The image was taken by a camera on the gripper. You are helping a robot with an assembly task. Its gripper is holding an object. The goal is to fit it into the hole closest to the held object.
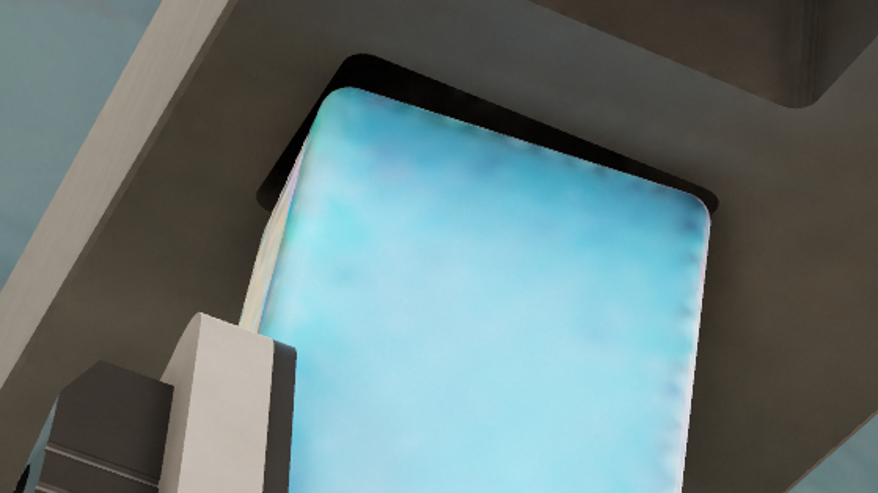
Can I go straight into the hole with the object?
Not yet. Twist the object 6° clockwise, as seen from its tail end. Then push it straight in.
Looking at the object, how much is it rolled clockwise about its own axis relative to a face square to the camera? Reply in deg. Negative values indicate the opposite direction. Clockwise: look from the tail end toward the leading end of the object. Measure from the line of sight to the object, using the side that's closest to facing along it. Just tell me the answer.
11
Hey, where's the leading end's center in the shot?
(485, 208)
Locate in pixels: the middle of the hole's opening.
(483, 200)
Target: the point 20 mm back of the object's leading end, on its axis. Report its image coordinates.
(444, 425)
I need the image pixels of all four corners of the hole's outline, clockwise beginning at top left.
(353, 46), (727, 197), (599, 336), (248, 203)
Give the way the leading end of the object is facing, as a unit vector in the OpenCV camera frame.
[0.11, -0.73, 0.68]
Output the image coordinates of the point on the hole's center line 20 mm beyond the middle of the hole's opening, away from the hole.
(444, 412)
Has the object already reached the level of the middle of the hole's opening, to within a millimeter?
Yes
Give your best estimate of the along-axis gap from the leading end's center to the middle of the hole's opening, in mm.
0.9 mm
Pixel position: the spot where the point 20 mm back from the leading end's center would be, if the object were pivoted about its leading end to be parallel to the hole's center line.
(446, 422)
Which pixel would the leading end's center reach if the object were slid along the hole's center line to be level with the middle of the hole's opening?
(487, 199)
